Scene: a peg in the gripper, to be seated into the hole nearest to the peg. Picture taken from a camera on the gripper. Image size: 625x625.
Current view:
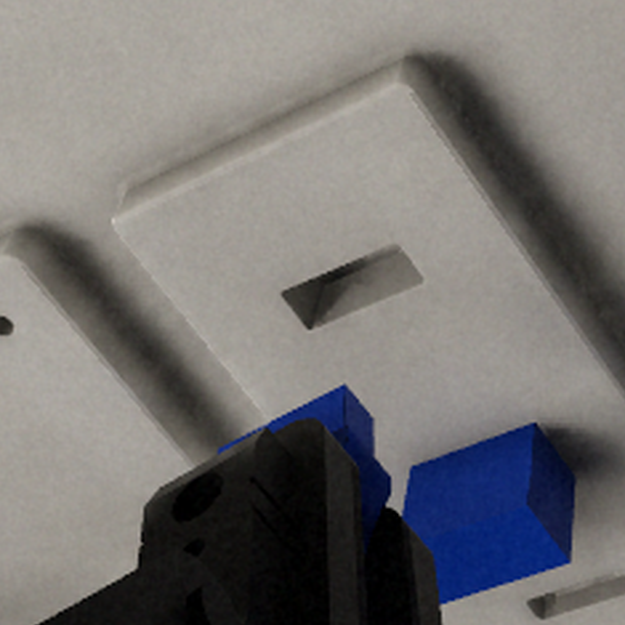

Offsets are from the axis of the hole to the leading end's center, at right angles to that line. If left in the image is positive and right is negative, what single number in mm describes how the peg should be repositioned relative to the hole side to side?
-2.4 mm

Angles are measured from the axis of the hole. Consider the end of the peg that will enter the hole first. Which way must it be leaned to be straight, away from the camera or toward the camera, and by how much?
Toward the camera, 5°

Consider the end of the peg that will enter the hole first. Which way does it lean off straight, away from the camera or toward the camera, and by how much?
Away from the camera, 5°

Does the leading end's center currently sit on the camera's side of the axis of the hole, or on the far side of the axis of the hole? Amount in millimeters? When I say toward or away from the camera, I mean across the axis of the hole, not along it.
4.4 mm to the camera's side

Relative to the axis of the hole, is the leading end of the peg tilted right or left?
left

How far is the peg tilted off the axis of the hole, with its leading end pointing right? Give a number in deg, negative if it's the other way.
-8

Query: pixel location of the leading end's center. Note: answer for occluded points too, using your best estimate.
(295, 434)

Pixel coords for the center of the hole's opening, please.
(352, 288)

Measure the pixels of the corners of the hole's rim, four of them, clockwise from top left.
(279, 293), (396, 242), (426, 283), (309, 331)

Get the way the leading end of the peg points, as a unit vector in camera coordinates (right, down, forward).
[0.03, -0.46, 0.89]

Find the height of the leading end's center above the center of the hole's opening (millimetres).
34.6

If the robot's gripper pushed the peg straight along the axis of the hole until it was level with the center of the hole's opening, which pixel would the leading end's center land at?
(341, 259)

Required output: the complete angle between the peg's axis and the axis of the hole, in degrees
9
